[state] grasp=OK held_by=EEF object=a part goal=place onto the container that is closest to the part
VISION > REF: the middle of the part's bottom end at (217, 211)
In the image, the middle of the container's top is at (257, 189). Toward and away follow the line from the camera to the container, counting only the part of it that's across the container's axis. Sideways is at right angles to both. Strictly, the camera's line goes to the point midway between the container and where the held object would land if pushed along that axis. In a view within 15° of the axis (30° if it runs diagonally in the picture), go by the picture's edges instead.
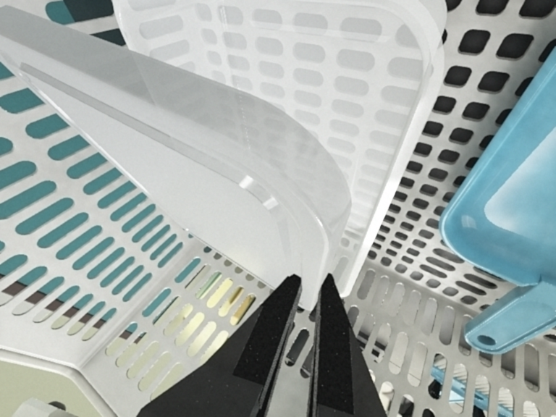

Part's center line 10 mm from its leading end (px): (207, 224)
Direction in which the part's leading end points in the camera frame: [0.54, -0.76, 0.35]
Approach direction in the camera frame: [0.54, -0.67, 0.51]
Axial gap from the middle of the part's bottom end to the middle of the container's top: 22.3 mm
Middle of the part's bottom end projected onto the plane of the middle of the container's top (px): (239, 189)
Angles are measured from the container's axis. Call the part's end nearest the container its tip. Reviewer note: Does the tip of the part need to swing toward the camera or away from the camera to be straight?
The tip needs to swing 9.3° away from the camera.
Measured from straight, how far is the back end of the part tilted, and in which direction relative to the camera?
9.3°, away from the camera
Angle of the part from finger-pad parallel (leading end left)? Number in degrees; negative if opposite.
-18.6
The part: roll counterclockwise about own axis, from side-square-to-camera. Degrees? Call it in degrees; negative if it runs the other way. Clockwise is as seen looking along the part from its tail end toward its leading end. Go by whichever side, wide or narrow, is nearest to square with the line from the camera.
31.3
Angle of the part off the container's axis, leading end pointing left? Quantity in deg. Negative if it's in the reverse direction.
5.0
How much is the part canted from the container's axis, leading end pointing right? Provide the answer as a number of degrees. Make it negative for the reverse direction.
-5.0
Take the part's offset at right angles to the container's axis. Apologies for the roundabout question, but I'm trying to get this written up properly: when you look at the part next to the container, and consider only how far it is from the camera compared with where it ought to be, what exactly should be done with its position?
Move it closer to the camera
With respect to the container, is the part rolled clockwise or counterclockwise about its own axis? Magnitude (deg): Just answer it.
4.7° clockwise
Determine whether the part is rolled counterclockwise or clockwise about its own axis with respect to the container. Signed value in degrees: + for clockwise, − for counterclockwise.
4.7
